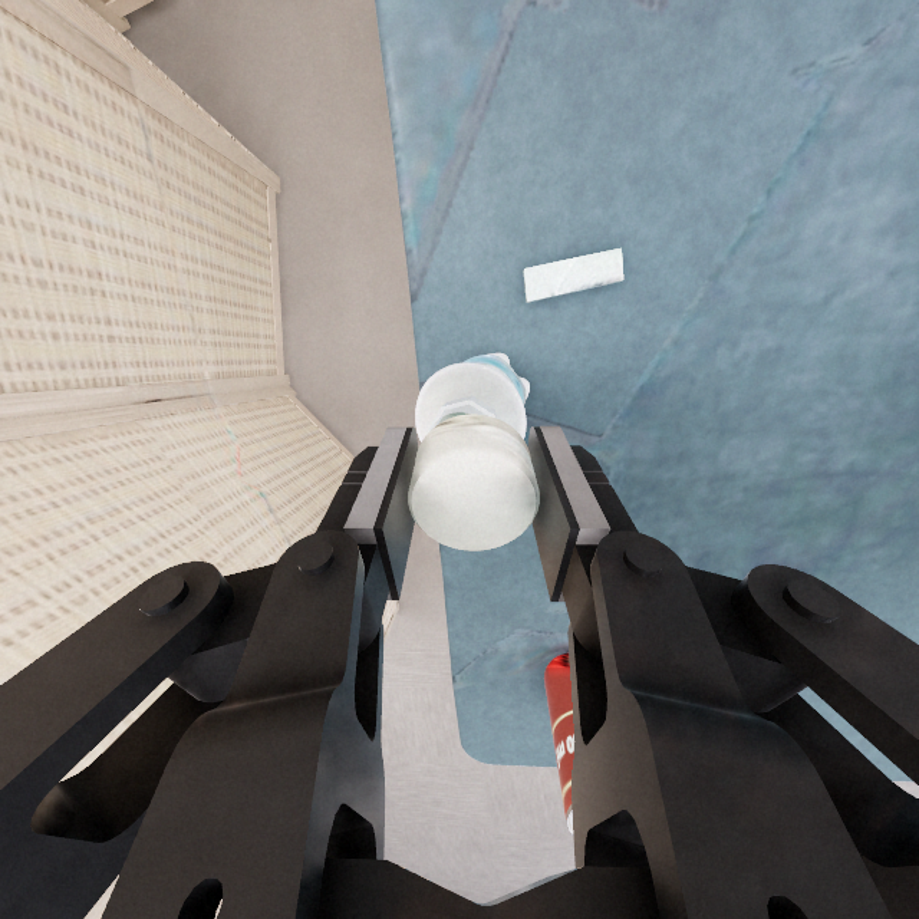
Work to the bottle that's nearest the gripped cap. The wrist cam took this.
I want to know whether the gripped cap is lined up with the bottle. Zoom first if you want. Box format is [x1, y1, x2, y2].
[380, 360, 610, 590]
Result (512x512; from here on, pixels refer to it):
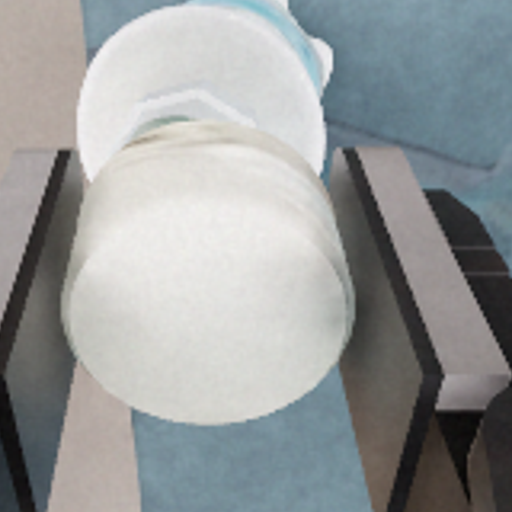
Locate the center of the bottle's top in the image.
(186, 171)
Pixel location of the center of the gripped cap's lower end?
(205, 238)
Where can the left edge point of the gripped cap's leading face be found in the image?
(79, 238)
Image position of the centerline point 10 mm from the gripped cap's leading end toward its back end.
(206, 286)
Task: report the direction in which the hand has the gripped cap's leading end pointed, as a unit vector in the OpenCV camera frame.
[0.03, -0.51, 0.86]
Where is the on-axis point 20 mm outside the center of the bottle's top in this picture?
(172, 206)
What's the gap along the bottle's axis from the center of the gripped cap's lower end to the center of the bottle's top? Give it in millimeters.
Unclear when looking along the axis: roughly 21 to 33 mm. A look from the side would help.
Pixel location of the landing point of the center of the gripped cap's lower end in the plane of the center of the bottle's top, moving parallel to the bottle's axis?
(216, 185)
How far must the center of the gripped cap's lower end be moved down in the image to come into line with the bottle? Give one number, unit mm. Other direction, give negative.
-2.2
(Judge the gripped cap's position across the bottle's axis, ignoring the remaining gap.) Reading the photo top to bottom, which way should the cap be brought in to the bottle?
Toward the top
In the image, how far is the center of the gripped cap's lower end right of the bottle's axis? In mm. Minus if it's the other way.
+4.8
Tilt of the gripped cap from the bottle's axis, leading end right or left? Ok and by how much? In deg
4° left
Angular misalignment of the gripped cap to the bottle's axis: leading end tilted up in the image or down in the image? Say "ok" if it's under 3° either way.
Up
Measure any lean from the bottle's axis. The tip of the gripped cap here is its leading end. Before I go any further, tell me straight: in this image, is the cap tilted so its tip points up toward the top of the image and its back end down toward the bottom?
Yes
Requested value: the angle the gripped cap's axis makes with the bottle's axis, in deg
14
